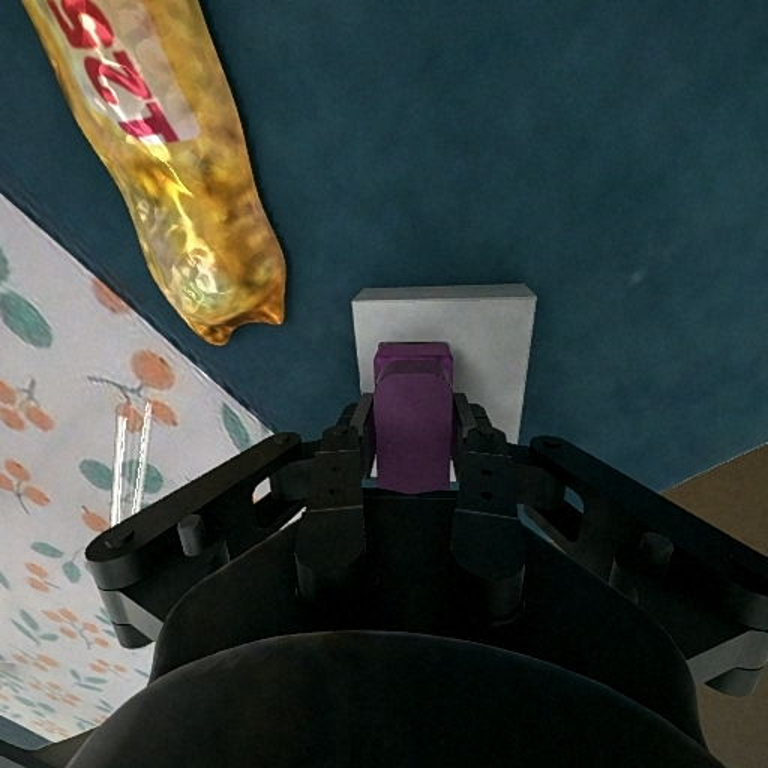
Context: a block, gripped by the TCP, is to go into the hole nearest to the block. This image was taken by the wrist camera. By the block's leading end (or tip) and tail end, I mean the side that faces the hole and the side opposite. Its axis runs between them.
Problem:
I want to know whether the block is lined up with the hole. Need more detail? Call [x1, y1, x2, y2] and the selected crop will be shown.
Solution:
[240, 250, 480, 490]
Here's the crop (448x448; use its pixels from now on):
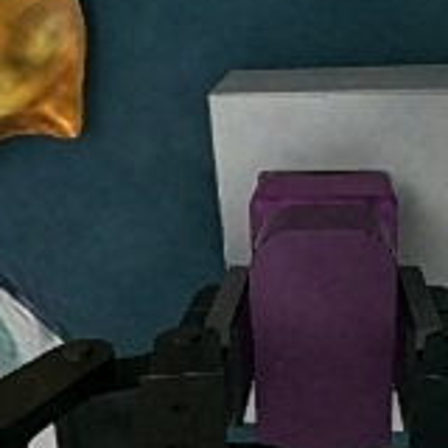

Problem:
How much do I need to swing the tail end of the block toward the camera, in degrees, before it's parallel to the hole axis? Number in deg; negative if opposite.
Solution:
-7.9

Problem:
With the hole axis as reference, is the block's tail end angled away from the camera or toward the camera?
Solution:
Toward
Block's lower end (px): [323, 296]
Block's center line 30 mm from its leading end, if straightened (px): [311, 369]
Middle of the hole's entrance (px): [326, 286]

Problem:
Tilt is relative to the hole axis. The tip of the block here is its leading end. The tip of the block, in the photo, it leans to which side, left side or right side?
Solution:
left

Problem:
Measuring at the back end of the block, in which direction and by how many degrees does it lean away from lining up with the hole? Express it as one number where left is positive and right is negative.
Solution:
-3.6°
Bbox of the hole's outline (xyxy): [256, 169, 392, 387]

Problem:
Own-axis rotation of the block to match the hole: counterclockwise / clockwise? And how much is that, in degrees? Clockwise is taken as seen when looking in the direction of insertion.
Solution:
Counterclockwise, 0.9°
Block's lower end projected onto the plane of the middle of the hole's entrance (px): [325, 286]
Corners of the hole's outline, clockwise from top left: [256, 170], [392, 169], [387, 387], [272, 382]
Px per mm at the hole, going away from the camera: 3.3
